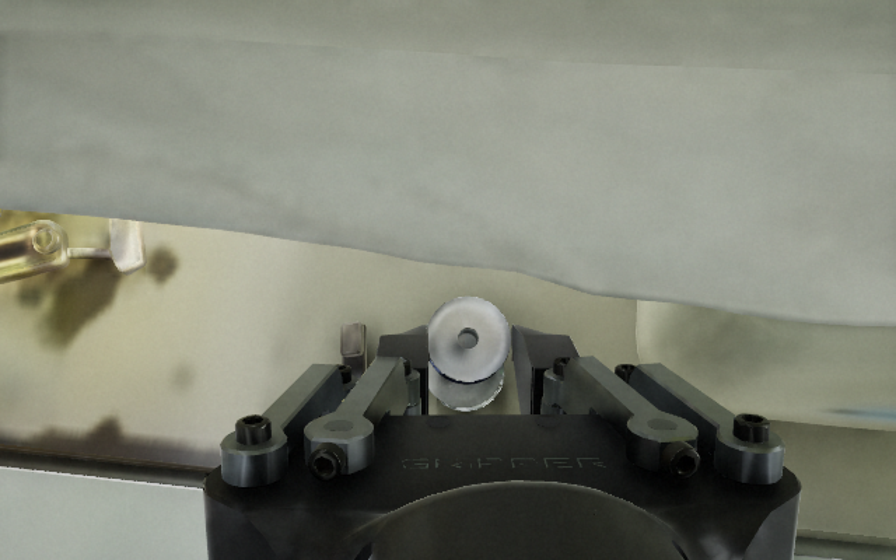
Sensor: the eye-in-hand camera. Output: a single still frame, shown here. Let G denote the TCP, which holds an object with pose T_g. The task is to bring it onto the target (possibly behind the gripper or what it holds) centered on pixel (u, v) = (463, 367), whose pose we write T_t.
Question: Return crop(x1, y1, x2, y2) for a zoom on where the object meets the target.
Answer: crop(370, 270, 590, 490)
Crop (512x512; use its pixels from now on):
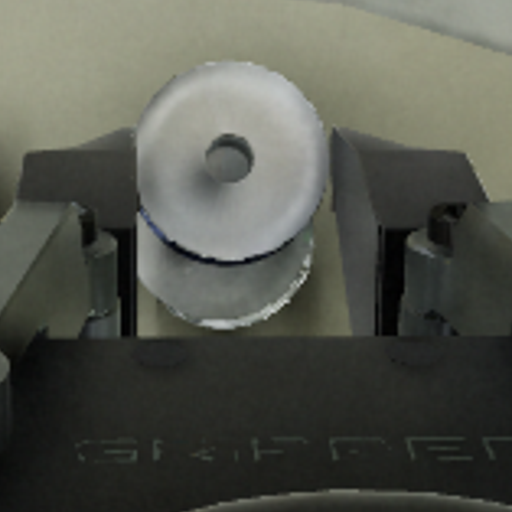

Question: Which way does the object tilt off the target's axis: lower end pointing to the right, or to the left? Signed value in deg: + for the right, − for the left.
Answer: -6

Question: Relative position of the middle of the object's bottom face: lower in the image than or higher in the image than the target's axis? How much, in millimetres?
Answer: Higher, 6.8 mm

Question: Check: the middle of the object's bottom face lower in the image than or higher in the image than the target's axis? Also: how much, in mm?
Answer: Higher, 6.8 mm
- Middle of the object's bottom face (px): (226, 170)
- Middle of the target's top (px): (218, 225)
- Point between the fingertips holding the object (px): (227, 149)
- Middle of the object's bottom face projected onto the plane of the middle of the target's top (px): (228, 176)
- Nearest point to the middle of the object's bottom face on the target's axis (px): (215, 221)
